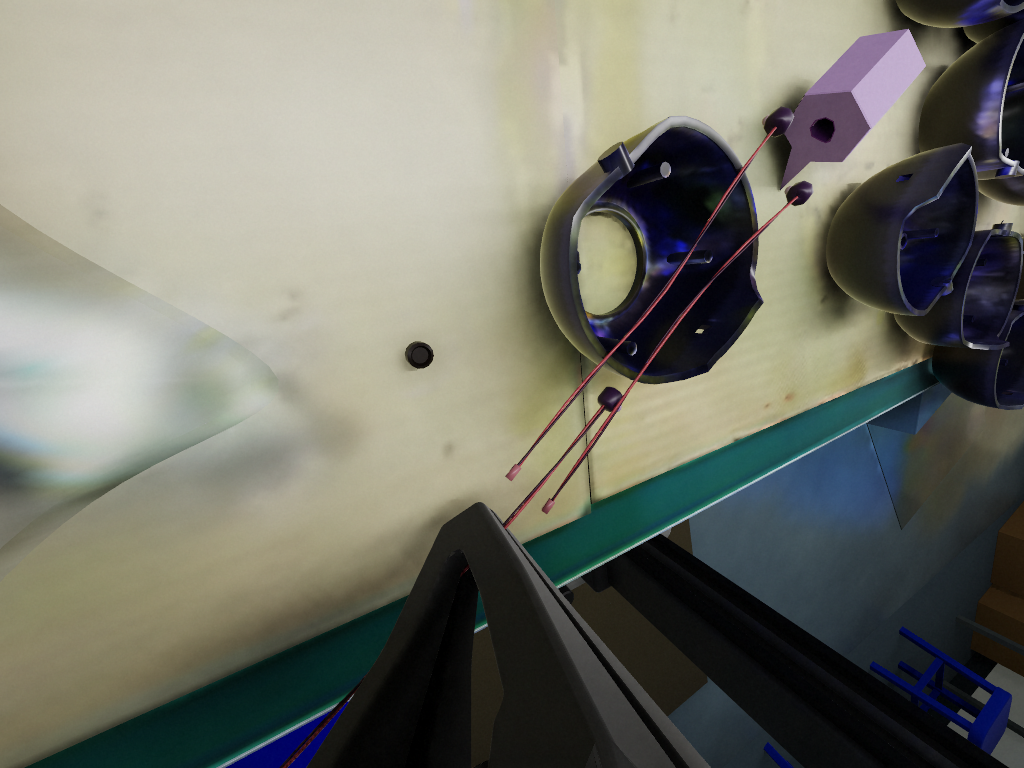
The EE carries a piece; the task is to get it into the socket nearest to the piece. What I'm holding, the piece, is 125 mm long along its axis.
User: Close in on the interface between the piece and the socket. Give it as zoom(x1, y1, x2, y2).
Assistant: zoom(510, 60, 1000, 550)
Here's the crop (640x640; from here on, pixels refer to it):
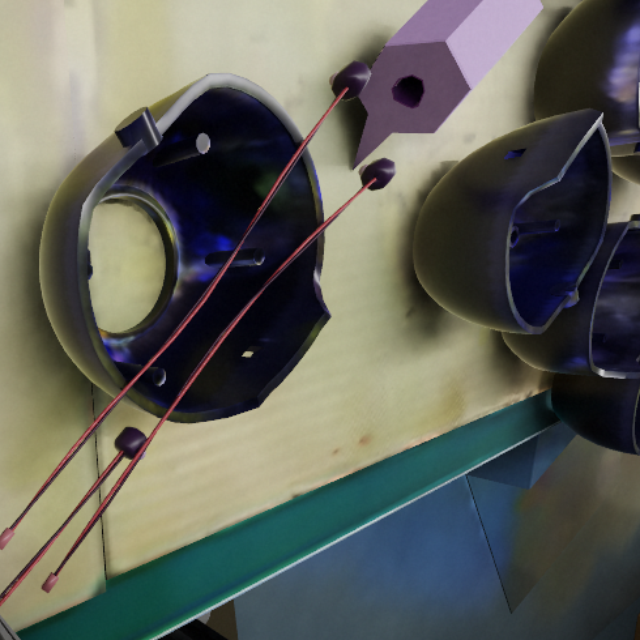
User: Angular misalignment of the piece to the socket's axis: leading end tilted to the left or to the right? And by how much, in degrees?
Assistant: 1° left
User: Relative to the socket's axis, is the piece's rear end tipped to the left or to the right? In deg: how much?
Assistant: 1° right
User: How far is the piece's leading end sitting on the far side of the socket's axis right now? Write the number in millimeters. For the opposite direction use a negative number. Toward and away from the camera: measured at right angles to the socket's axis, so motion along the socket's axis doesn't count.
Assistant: -4.8
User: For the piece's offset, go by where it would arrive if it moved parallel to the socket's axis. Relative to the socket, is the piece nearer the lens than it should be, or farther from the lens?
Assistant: Nearer
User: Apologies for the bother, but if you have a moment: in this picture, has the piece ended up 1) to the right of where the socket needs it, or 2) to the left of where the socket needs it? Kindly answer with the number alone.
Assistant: 1
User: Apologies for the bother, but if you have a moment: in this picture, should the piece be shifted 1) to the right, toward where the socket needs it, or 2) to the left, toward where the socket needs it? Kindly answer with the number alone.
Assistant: 2
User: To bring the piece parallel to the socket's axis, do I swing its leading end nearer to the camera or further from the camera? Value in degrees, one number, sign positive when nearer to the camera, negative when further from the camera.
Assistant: -1
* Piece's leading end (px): (139, 434)
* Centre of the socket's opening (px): (409, 91)
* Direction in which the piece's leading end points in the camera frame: [0.67, -0.71, 0.18]
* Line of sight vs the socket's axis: 36°
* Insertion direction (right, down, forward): [0.68, -0.71, 0.19]
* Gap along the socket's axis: 122.5 mm
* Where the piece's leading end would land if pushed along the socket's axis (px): (447, 90)
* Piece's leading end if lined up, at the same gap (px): (109, 418)
